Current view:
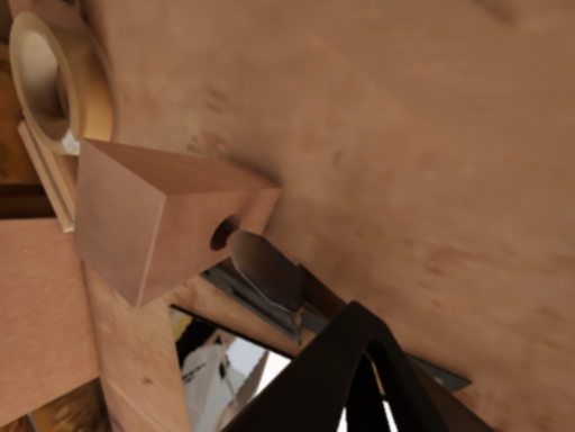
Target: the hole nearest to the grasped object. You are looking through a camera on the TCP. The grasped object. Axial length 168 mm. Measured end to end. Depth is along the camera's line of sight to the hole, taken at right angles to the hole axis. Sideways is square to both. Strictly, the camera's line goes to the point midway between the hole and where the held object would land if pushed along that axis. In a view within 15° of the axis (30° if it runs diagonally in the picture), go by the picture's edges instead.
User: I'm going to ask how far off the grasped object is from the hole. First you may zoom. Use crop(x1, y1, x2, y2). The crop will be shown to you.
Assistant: crop(160, 170, 380, 390)
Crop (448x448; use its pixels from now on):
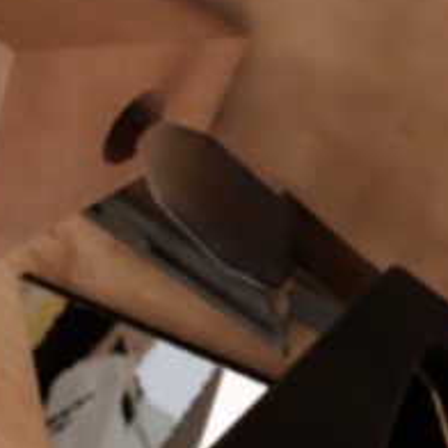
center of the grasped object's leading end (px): (151,135)
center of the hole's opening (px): (137,127)
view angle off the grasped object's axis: 66°
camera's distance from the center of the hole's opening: 8.8 cm
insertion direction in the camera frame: [-0.84, -0.49, 0.23]
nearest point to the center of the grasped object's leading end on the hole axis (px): (148,134)
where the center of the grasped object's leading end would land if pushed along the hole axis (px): (140,128)
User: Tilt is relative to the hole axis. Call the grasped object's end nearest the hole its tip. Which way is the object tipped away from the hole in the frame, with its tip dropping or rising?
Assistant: rising
